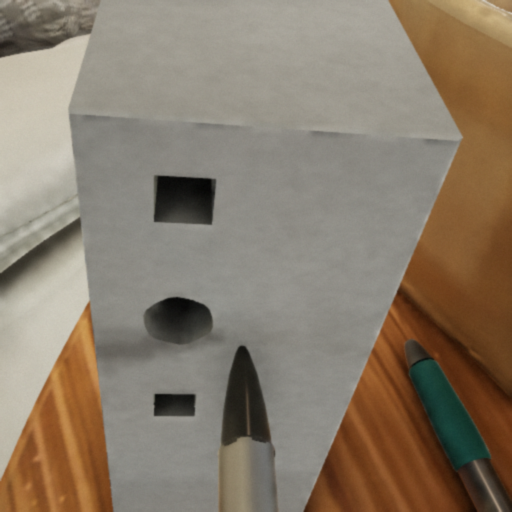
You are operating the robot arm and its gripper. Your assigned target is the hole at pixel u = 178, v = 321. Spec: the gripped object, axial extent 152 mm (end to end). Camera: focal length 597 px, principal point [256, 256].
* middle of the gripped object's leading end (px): [242, 348]
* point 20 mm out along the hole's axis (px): [174, 432]
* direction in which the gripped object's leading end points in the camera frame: [-0.05, -0.70, 0.71]
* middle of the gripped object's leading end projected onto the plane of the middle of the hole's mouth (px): [241, 332]

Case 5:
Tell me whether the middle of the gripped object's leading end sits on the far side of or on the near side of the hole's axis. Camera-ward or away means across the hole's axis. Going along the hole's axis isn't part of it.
far side

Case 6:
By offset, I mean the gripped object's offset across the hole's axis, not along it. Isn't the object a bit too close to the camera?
No

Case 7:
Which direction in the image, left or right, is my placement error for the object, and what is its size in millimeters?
Right, 11 mm

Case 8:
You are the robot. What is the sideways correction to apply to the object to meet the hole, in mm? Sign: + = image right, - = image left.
-11 mm
